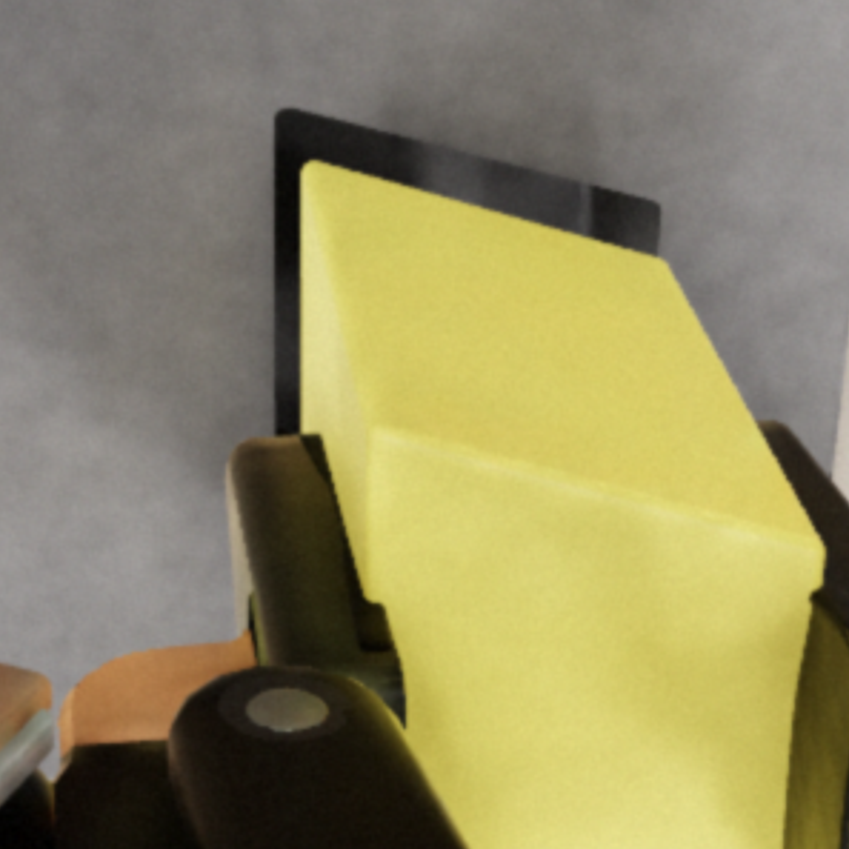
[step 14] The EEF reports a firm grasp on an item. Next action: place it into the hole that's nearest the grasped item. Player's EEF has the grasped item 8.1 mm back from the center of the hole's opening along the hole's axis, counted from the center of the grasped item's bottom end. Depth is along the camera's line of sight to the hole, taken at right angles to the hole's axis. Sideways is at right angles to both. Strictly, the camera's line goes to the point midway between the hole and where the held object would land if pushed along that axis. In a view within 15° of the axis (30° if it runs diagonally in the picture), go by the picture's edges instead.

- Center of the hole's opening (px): x=461, y=394
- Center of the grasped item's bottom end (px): x=477, y=444
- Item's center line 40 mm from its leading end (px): x=584, y=767
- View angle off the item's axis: 31°
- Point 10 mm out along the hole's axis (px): x=486, y=461
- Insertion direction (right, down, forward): [-0.04, -0.44, 0.90]
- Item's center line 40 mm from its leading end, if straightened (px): x=604, y=789
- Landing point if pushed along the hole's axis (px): x=457, y=390
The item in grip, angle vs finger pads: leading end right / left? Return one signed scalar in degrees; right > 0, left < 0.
0
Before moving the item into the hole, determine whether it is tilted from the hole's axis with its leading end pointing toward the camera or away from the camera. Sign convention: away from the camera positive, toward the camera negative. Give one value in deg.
3
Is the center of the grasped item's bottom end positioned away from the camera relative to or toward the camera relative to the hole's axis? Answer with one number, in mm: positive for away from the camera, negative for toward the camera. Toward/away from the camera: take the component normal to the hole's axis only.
0
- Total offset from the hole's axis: 0 mm
